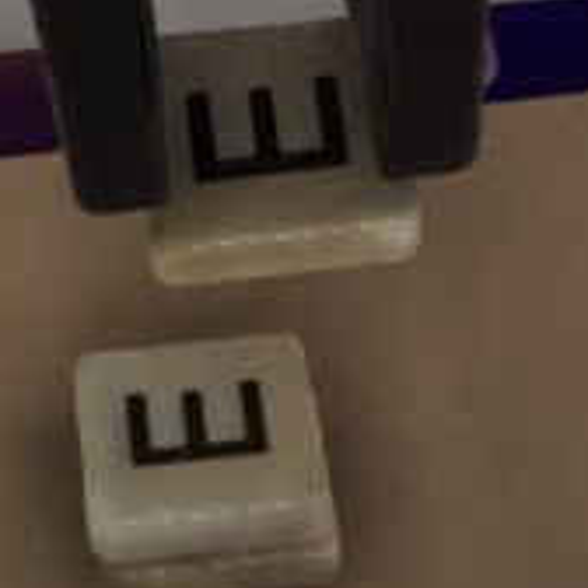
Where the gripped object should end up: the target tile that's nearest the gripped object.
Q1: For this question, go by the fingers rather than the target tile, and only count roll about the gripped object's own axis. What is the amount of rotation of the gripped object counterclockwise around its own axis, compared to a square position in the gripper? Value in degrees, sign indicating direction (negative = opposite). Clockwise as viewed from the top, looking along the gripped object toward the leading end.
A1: -1
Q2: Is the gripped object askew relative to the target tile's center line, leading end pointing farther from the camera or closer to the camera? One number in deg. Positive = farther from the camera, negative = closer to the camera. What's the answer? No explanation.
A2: 13
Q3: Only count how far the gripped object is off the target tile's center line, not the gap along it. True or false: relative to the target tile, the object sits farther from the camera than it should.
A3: True
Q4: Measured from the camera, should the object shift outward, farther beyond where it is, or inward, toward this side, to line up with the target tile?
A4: Inward
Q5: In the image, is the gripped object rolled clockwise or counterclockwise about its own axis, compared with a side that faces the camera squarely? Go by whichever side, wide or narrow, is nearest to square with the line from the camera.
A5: counterclockwise
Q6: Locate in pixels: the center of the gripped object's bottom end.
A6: (274, 166)
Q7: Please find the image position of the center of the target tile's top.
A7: (197, 423)
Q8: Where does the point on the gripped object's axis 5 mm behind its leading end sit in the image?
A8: (271, 127)
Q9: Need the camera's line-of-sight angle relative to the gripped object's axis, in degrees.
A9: 34
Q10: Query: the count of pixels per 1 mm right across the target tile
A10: 12.3
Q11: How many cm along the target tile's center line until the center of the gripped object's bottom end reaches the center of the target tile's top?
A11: 2.72 cm
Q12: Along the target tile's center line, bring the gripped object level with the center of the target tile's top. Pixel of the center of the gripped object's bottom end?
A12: (286, 408)
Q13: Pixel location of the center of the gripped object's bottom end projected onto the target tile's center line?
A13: (175, 182)
